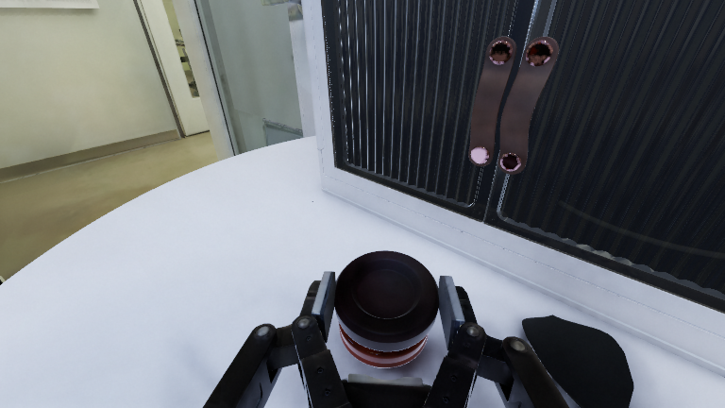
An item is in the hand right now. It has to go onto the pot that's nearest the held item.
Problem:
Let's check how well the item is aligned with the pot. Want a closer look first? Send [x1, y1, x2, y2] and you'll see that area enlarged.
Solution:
[300, 210, 480, 390]
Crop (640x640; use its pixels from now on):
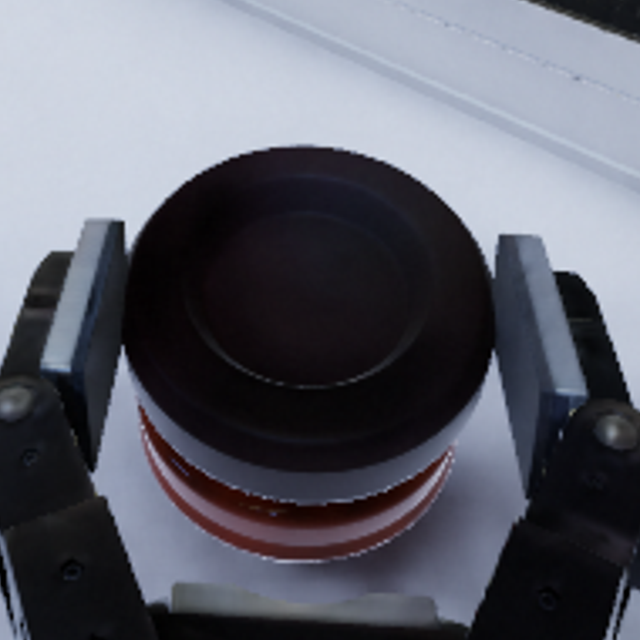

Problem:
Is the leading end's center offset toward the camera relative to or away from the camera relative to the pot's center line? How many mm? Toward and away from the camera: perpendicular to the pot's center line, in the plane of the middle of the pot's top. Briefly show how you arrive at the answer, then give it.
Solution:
Leading end at [304, 328], pot at [297, 363]
Gap along the axis ≈ 18.7 mm
Pushed straight on, it lands at [302, 393]
Its miss has a component of 29.4 px toward the camera
Scale that way ≈ 4.28 px/mm
Offset = 29.4 / 4.28 = 6.9 mm
Final answer: Toward, 6.9 mm

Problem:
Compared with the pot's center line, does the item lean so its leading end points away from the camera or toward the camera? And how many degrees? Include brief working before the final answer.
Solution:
Leading end at [304, 328]
10 mm back along its center line: [304, 295]
If it were straight, that would be at [305, 290]
The difference has a component of 4.8 px toward the camera
At about 4.31 px/mm, that's 4.8 / 4.31 = 1.1 mm
Its upper end leans asin(1.1 / 10) = 6° that way, so its leading end points away from the camera
Final answer: Away, 6°

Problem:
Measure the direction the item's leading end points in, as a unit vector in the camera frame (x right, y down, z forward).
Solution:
[0.04, 0.79, 0.61]

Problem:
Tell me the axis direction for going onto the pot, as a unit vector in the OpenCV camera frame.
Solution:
[0.02, 0.85, 0.52]

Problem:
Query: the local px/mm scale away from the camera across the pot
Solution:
4.2

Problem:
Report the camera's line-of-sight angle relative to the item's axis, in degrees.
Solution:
34°
